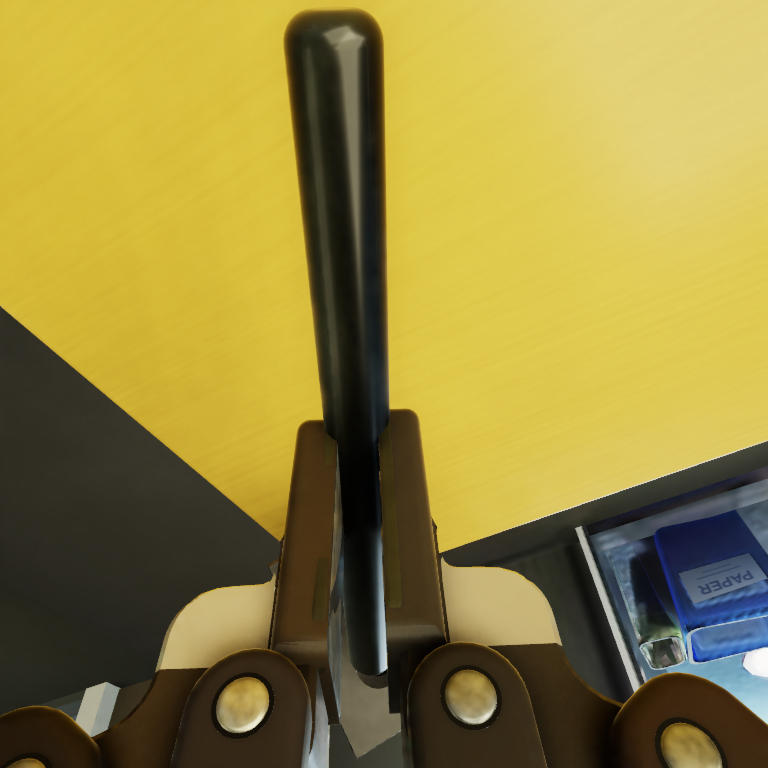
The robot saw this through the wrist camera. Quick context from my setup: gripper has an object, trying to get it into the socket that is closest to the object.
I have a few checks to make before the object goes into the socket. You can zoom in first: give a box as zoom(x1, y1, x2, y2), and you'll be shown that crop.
zoom(200, 478, 490, 768)
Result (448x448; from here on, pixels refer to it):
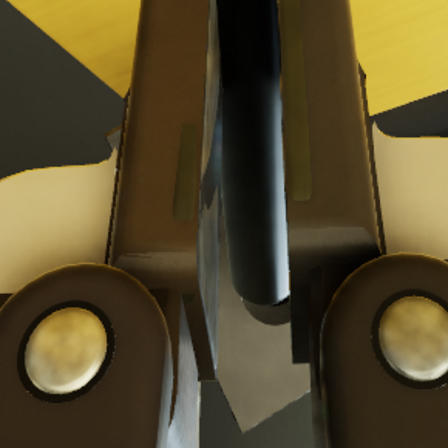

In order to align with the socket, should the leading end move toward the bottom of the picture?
yes

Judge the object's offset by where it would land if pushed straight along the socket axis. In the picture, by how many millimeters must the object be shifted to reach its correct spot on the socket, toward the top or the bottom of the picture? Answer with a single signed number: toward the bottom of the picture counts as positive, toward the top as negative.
+1.7 mm

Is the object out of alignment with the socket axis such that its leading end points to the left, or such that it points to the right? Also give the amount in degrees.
3° right

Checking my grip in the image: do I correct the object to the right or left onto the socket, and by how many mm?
Right, 1.8 mm

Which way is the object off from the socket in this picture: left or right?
left

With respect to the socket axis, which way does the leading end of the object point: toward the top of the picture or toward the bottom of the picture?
down

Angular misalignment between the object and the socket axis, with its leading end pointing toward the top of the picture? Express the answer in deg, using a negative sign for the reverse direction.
-35

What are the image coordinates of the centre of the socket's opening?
(275,285)

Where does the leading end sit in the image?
(264,279)

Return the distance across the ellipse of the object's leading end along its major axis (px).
63

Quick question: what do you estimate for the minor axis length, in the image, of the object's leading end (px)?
61

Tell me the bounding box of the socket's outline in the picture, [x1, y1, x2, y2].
[240, 247, 310, 325]

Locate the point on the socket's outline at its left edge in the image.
(239,285)

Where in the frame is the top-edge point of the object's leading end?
(265,249)

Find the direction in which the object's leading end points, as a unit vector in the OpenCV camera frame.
[0.02, 0.80, 0.60]

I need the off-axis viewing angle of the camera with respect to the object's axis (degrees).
27

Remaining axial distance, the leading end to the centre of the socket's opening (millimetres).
Hard to tell when looking along the axis: about 0 to 11 mm. A look from the side would help.

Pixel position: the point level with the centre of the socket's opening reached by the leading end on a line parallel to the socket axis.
(263,273)

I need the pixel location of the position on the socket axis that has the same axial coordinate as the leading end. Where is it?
(276,292)

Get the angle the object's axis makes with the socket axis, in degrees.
35
